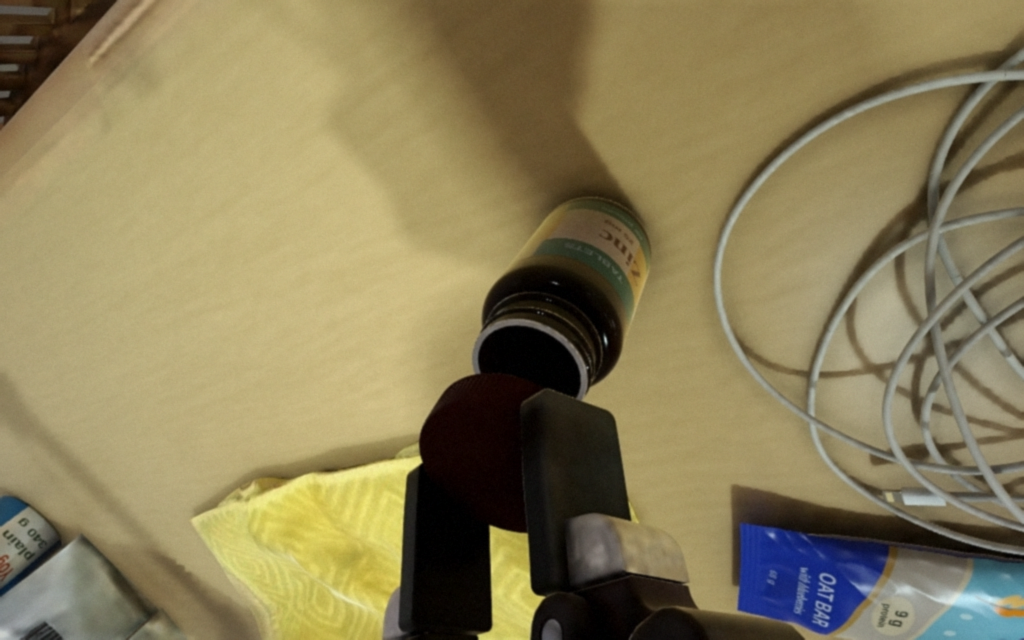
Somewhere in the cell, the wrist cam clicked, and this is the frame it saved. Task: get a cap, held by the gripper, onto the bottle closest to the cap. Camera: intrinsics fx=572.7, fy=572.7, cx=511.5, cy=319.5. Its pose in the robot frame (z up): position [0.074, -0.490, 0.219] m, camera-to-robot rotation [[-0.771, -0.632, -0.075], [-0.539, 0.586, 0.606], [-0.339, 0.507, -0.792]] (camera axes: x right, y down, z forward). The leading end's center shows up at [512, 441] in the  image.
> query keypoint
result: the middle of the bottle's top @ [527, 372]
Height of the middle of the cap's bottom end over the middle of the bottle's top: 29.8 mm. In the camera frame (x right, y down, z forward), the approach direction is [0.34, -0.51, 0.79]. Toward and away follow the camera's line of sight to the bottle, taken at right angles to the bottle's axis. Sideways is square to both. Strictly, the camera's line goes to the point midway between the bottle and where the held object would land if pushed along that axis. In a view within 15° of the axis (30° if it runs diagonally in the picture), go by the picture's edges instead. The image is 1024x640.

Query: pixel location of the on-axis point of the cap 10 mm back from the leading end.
[497, 471]
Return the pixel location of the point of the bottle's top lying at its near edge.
[549, 328]
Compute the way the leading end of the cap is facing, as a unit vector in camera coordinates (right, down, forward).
[0.35, -0.52, 0.78]
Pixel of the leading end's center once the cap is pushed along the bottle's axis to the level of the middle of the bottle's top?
[548, 370]
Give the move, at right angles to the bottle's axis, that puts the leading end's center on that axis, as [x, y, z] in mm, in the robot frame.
[3.7, 5.5, 0.0]
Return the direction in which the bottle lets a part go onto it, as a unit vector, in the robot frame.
[0.00, 0.00, -1.00]
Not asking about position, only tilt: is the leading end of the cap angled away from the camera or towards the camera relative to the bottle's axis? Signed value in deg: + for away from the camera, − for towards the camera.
-1
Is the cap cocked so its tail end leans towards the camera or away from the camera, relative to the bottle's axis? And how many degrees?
1° away
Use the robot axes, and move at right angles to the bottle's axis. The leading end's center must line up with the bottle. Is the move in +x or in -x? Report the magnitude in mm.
3.7 mm +x
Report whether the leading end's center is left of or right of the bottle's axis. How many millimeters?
5.0 mm right
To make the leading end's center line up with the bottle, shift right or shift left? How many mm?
5.0 mm left
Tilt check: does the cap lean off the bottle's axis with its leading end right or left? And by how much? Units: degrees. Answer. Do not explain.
0°
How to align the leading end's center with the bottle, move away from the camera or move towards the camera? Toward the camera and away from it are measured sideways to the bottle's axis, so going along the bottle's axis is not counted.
Away
